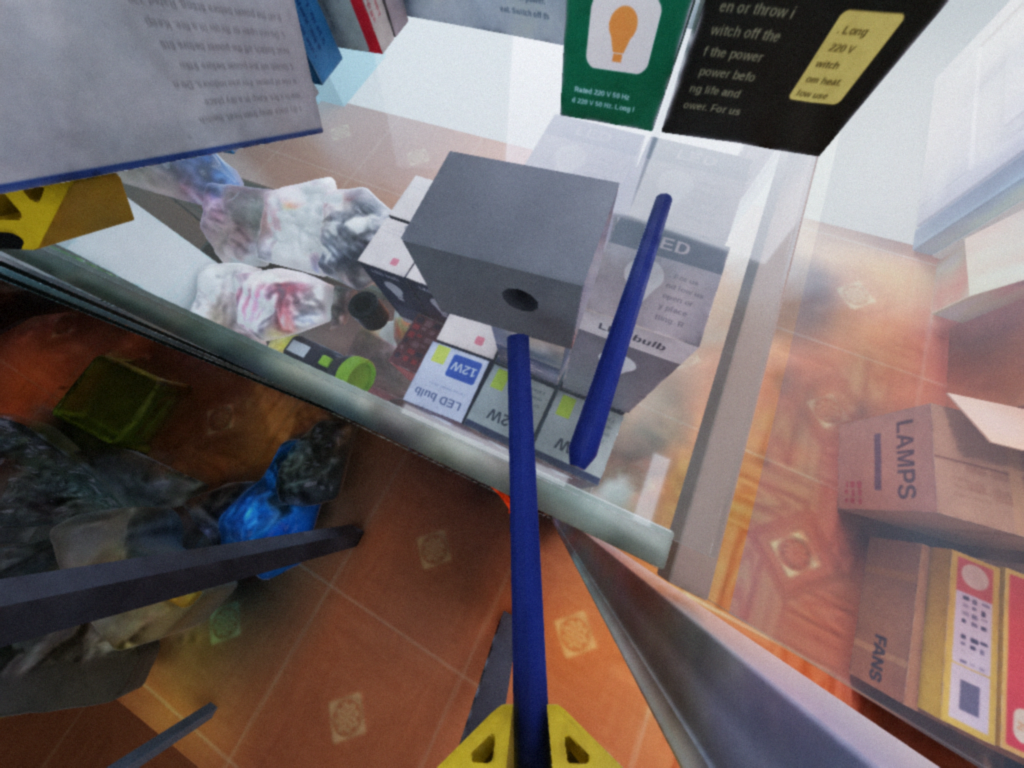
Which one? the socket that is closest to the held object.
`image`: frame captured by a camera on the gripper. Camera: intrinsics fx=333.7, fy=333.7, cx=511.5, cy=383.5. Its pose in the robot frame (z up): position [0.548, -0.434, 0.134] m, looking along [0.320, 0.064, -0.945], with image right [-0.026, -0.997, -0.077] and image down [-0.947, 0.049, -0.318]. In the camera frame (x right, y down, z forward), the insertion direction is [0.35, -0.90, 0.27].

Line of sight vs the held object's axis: 70°
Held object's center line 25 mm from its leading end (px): x=520, y=407
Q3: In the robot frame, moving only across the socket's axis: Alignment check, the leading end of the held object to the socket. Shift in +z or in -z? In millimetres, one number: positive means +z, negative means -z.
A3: +2.0
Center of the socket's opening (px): x=520, y=300
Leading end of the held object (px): x=518, y=337
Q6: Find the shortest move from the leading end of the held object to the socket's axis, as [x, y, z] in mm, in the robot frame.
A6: [1.5, 3.7, 2.0]
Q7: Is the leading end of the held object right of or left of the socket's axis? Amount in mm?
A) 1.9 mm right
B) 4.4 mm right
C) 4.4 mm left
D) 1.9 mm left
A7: B
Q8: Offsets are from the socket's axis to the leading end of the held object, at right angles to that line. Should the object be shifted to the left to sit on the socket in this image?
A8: Yes
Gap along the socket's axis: 13.3 mm
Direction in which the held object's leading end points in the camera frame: [-0.03, -0.98, 0.21]
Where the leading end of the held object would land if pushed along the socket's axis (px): x=530, y=306
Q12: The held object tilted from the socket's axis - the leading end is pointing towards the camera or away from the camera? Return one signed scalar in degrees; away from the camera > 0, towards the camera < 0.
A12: -1
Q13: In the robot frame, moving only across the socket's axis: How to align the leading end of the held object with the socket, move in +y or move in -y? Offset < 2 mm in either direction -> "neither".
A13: +y
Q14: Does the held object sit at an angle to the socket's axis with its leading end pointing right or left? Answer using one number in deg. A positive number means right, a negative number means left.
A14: -22
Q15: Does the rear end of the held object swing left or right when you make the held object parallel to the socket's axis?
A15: Left
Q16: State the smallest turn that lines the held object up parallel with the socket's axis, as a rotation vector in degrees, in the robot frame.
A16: [2, 6, -22]
